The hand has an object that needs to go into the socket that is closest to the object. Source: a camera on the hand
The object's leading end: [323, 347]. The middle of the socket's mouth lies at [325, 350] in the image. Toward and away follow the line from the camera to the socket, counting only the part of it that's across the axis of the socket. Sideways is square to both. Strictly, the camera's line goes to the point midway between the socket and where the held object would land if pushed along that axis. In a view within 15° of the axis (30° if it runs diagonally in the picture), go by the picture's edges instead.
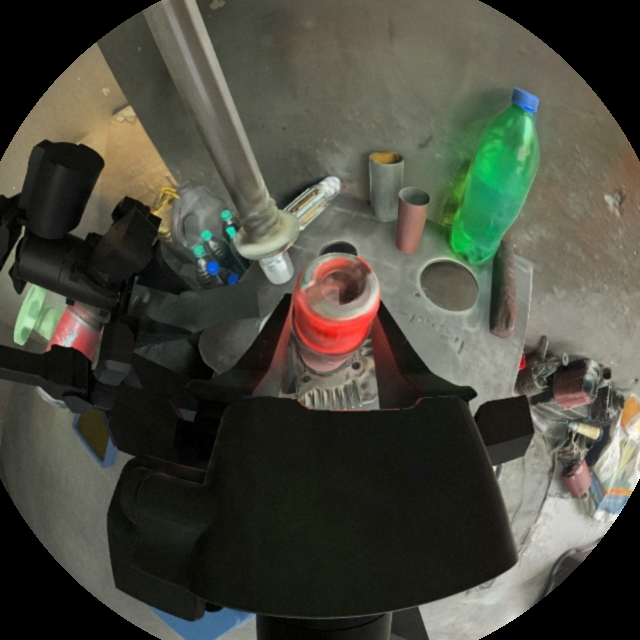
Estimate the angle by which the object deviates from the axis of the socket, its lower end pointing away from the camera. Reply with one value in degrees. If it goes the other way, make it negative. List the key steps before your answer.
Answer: Lower end at [323, 347]
50 mm back along its center line: [327, 335]
If it were straight, that would be at [314, 326]
The difference has a component of 12.5 px toward the camera
At about 1.2 px/mm, that's 12.5 / 1.2 = 10.4 mm
Its top leans asin(10.4 / 50) = 12° that way, so its lower end points away from the camera
Final answer: 12
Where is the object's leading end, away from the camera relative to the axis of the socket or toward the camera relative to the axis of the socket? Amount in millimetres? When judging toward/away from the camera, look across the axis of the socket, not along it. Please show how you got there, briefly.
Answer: Lower end at [323, 347], socket at [325, 350]
Gap along the axis ≈ 12.6 mm
Pushed straight in, it lands at [325, 351]
Its miss has a component of 0.3 px toward the camera
Scale that way ≈ 0.94 px/mm
Offset = 0.3 / 0.94 = 0.3 mm
Final answer: toward, 0.3 mm
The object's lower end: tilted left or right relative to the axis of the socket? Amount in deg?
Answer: left, 7 degrees
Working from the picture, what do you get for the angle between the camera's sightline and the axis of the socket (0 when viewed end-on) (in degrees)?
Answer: 20 degrees
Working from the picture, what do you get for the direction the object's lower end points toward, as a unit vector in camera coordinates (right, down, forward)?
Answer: [-0.03, 0.29, 0.96]
